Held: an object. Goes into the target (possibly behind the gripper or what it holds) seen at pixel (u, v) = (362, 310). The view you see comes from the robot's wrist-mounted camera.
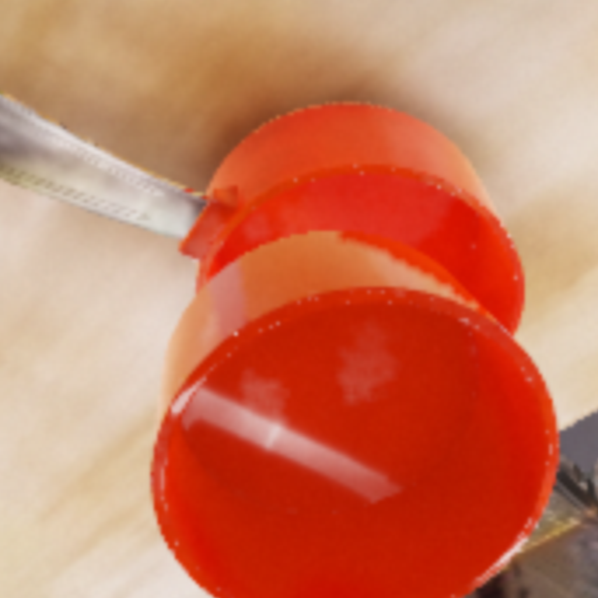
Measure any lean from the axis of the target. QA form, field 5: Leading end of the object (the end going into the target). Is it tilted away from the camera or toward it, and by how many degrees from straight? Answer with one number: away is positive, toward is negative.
15°

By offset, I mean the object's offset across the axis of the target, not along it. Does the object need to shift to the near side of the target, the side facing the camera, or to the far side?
far

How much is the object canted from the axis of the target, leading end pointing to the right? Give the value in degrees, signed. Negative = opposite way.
-7

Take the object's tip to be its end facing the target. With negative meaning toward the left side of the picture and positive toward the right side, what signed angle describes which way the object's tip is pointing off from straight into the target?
-7°

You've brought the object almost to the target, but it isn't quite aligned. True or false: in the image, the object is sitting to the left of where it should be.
True

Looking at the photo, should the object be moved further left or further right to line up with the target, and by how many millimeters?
Further right, 9 mm
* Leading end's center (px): (328, 385)
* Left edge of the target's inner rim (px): (206, 332)
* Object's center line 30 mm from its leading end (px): (361, 477)
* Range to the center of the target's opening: 18.3 cm
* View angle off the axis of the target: 39 deg
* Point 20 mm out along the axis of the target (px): (372, 371)
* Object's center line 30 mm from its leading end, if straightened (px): (341, 516)
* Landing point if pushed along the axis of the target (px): (314, 273)
